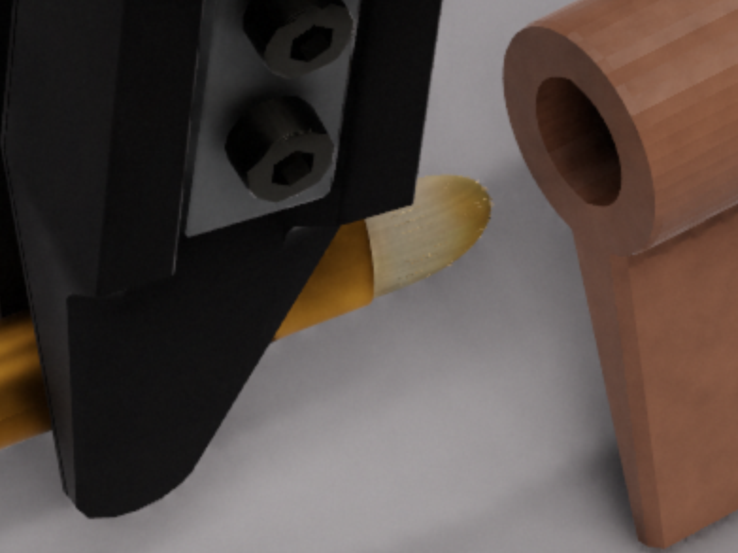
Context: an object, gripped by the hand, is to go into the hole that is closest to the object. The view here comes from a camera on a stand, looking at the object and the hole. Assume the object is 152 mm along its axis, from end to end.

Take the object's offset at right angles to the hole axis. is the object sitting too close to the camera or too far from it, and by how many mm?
too far from the camera, 8.8 mm
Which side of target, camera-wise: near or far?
Far.
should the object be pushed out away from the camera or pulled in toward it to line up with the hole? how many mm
pulled in toward the camera, 8.8 mm
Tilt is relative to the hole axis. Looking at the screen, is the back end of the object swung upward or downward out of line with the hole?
upward
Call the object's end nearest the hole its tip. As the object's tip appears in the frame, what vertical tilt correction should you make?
Tip tilted up
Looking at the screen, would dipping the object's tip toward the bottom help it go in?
No
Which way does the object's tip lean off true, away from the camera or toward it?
Toward
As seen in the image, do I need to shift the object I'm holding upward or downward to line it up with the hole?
upward
